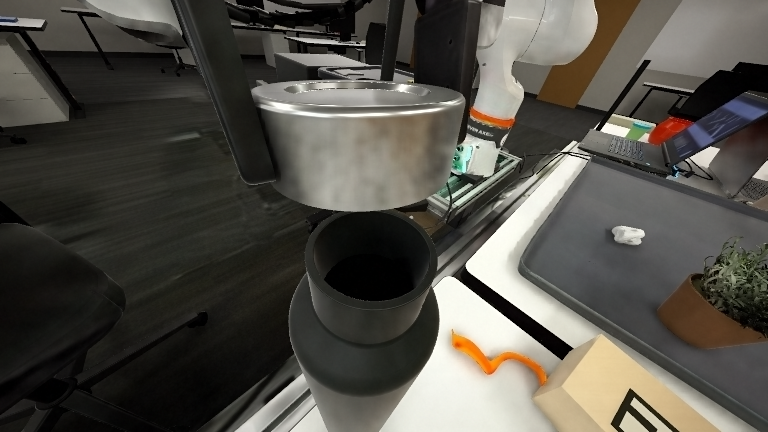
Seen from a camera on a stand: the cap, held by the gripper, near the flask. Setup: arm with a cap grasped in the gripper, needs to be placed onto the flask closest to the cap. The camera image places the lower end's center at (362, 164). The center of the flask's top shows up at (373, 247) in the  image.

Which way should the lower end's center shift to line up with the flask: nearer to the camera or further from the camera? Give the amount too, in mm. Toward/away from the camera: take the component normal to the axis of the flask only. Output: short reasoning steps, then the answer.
Lower end at (362, 164), flask at (373, 247)
Gap along the axis ≈ 27.2 mm
Pushed straight on, it lands at (359, 224)
Its miss has a component of 21.3 px further from the camera
Scale that way ≈ 1.84 px/mm
Offset = 21.3 / 1.84 = 11.6 mm
Answer: Nearer, 11.6 mm
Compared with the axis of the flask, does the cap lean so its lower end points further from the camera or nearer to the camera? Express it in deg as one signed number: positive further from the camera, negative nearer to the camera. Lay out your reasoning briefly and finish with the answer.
Lower end at (362, 164)
20 mm back along its center line: (359, 96)
If it were straight, that would be at (365, 97)
The difference has a component of 1.7 px further from the camera
At about 0.92 px/mm, that's 1.7 / 0.92 = 1.8 mm
Its tail end leans asin(1.8 / 20) = 5° that way, so its lower end points nearer to the camera
Answer: -5
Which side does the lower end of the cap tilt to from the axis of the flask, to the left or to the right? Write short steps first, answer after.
Lower end at (362, 164)
20 mm back along its center line: (359, 96)
If it were straight, that would be at (365, 97)
The difference has a component of 5.7 px to the left
At about 3.67 px/mm, that's 5.7 / 3.67 = 1.6 mm
Its tail end leans asin(1.6 / 20) = 5° that way, so its lower end points to the right
Answer: Right
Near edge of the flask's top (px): (370, 311)
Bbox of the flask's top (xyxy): [304, 206, 438, 310]
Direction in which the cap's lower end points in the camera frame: [-0.03, 0.82, 0.58]
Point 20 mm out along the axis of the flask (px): (377, 204)
